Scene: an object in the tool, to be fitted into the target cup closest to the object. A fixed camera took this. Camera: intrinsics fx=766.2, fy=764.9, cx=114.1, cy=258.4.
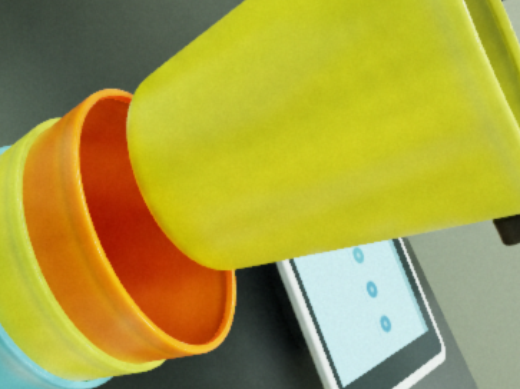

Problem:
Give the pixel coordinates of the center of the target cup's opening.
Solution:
(164, 217)
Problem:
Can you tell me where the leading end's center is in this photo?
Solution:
(182, 177)
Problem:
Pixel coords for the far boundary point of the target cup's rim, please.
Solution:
(211, 194)
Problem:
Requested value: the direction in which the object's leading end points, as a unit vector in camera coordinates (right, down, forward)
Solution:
[-0.76, 0.31, 0.57]
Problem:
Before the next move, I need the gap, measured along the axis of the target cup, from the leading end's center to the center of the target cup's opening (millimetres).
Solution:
8
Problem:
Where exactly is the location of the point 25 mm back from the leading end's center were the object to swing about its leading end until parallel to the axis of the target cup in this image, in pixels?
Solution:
(262, 140)
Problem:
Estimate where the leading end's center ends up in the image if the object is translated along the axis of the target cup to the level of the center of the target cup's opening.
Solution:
(159, 188)
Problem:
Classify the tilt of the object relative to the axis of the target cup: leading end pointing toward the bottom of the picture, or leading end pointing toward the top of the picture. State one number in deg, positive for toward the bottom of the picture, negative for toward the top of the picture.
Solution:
0
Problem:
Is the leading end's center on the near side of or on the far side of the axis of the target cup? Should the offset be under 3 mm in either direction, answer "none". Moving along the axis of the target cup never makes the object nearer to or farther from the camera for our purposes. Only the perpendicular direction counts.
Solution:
Far side
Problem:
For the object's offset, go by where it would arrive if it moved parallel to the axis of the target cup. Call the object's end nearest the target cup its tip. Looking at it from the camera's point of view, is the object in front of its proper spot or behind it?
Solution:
behind
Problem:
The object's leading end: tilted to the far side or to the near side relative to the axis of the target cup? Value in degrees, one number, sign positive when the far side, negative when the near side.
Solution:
4
